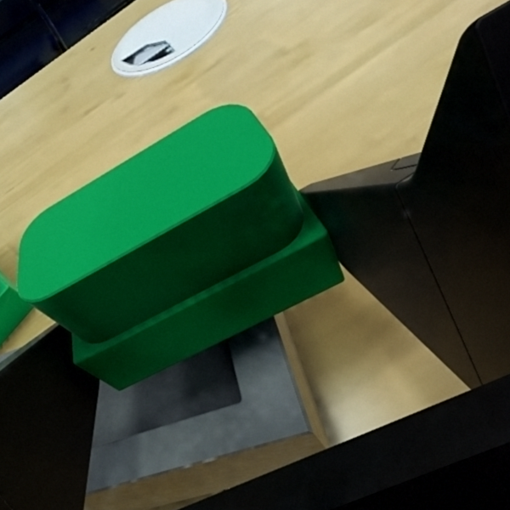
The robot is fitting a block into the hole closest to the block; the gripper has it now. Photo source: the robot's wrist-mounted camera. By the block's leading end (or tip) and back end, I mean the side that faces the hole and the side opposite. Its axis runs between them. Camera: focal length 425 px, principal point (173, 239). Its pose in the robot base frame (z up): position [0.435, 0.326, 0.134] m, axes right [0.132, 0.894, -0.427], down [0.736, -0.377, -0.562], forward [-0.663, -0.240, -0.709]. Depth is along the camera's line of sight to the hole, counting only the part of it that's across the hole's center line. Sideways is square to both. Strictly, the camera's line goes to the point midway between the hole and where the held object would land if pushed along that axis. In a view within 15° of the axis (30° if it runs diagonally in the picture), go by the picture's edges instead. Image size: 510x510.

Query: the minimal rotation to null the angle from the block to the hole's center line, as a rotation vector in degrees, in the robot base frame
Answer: [-2, 2, 0]
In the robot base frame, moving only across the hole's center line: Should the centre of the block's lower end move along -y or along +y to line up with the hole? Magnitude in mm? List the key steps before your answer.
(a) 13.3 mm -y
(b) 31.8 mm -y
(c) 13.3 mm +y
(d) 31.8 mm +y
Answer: Move toward the bottom of the picture ≈ 32.9 mm, along [0.57, -0.82, 0.00]
Move to the far side ≈ 8.5 mm, along [-0.82, -0.57, 0.00]
y: 32.9 × -0.82 + 8.5 × -0.57 = -31.8 mm
Answer: b
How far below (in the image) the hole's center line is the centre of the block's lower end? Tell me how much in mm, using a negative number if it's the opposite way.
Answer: -32.9
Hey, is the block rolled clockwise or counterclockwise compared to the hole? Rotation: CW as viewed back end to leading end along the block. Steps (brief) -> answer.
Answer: Across its leading end, its midline runs from (110, 341) to (315, 235)
Matched to the hole, that would run from (110, 330) to (321, 245)
So it's rolled about 7° counterclockwise
Answer: Counterclockwise
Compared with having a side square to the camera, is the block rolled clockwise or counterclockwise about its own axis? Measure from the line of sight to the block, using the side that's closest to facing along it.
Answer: Clockwise
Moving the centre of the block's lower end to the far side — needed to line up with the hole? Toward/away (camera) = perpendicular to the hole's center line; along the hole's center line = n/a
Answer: Yes
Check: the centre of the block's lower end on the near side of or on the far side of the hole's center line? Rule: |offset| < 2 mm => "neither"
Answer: Near side
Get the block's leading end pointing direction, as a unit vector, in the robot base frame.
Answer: [0.03, 0.03, -1.00]
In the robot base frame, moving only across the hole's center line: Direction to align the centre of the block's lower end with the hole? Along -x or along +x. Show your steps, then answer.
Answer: Move toward the bottom of the picture ≈ 32.9 mm, along [0.57, -0.82, 0.00]
Move to the far side ≈ 8.5 mm, along [-0.82, -0.57, 0.00]
x: 32.9 × 0.57 + 8.5 × -0.82 = 11.8 mm
Answer: +x
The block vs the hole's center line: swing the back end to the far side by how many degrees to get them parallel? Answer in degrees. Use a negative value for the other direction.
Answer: -3
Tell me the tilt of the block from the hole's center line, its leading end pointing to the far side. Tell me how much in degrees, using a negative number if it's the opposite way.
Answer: -3
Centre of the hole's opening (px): (124, 378)
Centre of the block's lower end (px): (208, 291)
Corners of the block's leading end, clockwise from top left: (105, 299), (290, 198), (346, 280), (117, 392)
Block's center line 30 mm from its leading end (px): (153, 225)
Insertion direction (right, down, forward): [0.43, 0.56, 0.71]
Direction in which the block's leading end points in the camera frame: [0.46, 0.57, 0.68]
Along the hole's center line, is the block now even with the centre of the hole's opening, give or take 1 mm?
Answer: No
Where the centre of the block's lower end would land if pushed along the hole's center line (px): (219, 305)
